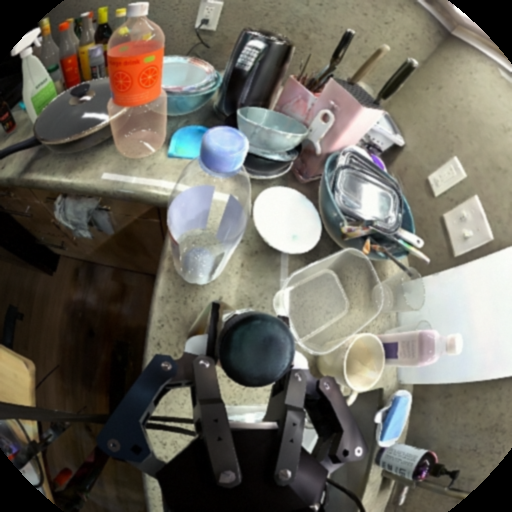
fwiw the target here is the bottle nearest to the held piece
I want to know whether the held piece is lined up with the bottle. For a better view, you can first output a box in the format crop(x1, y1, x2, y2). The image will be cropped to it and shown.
crop(190, 240, 330, 380)
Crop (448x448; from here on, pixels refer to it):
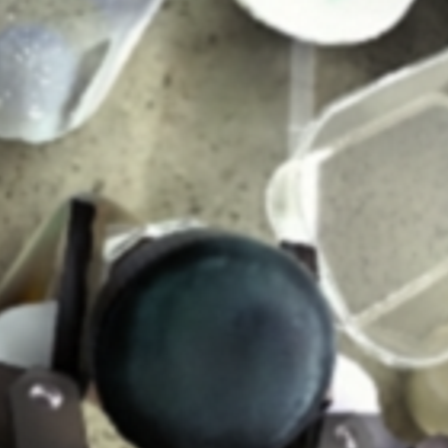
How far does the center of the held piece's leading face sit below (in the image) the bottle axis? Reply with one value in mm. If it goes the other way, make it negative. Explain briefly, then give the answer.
Leading end at (201,338), bottle at (183,308)
Gap along the axis ≈ 11.4 mm
Pushed straight on, it lands at (184,335)
Its miss has a component of 26.3 px toward the bottom of the picture
Scale that way ≈ 5.07 px/mm
Offset = 26.3 / 5.07 = 5.2 mm
So: 5.2
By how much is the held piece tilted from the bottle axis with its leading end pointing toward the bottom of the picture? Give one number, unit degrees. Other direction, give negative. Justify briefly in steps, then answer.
Leading end at (201,338)
10 mm back along its center line: (215,354)
If it were straight, that would be at (218,341)
The difference has a component of 13.2 px toward the bottom of the picture
At about 5.93 px/mm, that's 13.2 / 5.93 = 2.2 mm
Its tail end leans asin(2.2 / 10) = 13° that way, so its leading end points toward the top of the picture
So: -13
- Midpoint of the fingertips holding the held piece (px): (185,242)
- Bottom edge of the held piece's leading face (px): (182,441)
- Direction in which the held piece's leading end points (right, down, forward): [-0.24, 0.12, 0.96]
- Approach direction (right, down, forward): [-0.30, 0.33, 0.90]
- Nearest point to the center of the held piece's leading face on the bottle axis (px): (199,309)
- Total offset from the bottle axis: 5.3 mm
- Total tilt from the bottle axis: 13°
